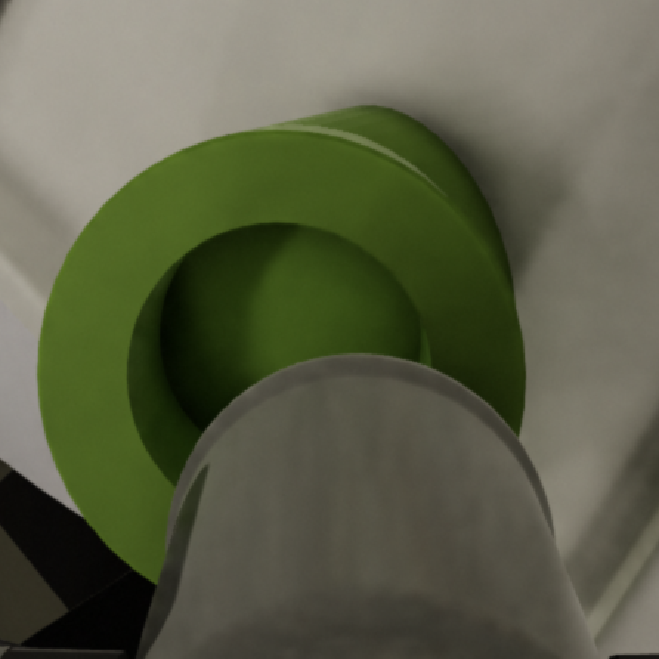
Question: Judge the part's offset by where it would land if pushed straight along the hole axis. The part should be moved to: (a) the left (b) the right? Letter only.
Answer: a
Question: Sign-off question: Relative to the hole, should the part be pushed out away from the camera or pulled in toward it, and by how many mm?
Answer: In toward the camera, 10 mm
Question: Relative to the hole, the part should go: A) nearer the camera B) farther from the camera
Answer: A
